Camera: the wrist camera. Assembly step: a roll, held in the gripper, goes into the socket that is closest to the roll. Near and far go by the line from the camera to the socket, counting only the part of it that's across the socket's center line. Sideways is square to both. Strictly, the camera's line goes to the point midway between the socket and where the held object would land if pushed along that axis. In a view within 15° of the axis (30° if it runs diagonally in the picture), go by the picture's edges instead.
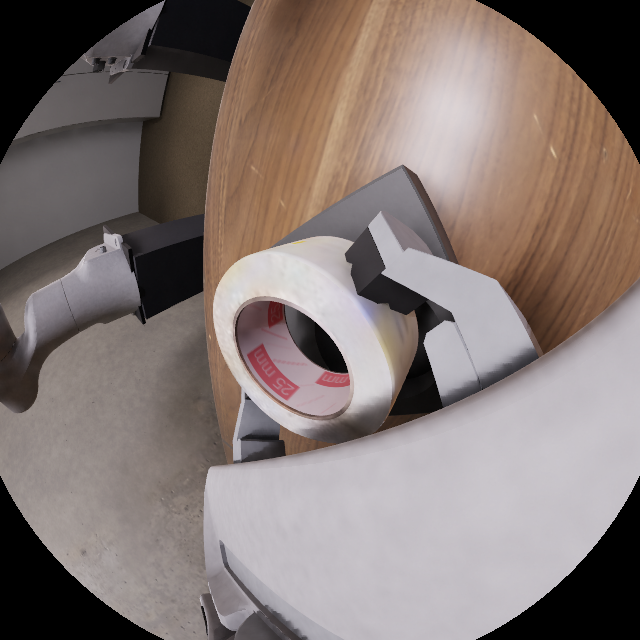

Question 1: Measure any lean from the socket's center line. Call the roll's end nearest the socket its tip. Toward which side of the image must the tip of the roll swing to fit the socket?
Left
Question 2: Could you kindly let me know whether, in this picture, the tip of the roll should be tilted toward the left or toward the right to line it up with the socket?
The tip should be tilted toward the left.
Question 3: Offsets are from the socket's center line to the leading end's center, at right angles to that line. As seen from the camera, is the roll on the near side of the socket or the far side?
near
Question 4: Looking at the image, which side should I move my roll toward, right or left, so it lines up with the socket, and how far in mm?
Right, 20.4 mm
